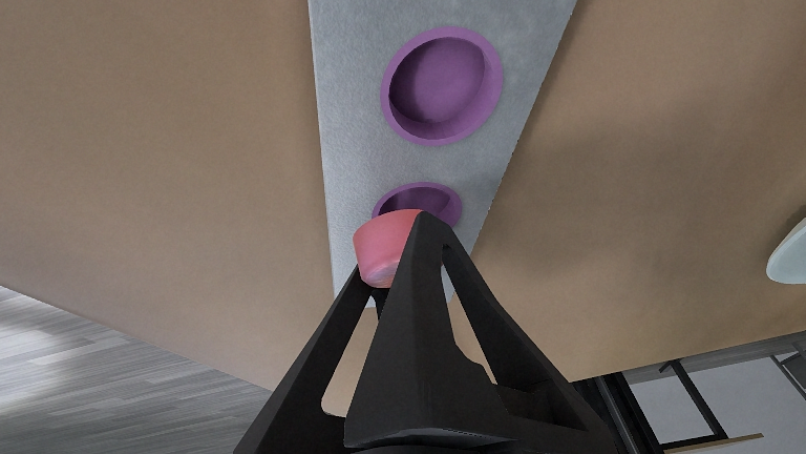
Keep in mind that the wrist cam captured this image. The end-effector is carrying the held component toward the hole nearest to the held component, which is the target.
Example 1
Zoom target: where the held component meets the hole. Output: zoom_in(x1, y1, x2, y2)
zoom_in(230, 50, 500, 320)
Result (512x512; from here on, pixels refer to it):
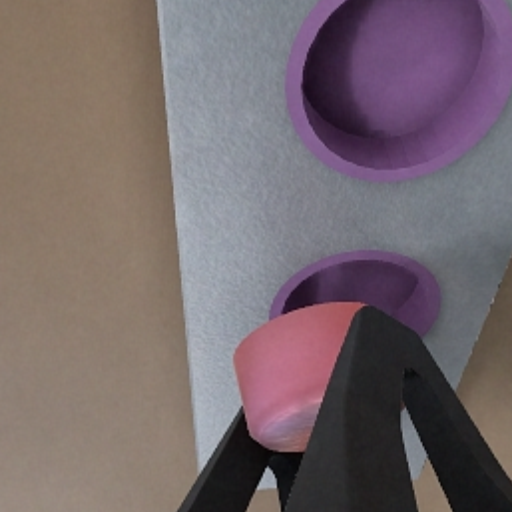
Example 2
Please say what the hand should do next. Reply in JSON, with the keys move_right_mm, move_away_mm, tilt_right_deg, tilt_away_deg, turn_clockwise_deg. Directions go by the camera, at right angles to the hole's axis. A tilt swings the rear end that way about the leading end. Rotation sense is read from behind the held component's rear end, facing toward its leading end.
{"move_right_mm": 10.5, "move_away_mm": 6.3, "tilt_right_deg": -7, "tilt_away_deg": -14, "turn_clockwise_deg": 0}
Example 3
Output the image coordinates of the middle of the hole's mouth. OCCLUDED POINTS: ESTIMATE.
(355, 314)
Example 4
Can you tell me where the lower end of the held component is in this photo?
(311, 345)
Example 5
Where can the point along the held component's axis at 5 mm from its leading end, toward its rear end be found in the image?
(318, 366)
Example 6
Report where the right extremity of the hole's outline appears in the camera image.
(429, 301)
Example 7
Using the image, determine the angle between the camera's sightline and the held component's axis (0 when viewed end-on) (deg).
63.9°
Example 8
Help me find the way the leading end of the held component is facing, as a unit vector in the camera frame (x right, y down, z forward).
[-0.27, -0.85, 0.45]
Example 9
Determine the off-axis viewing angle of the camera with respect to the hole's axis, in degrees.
48.1°
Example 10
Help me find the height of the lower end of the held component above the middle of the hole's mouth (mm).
12 mm
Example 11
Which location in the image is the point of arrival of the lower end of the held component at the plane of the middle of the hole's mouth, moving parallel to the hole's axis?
(305, 303)
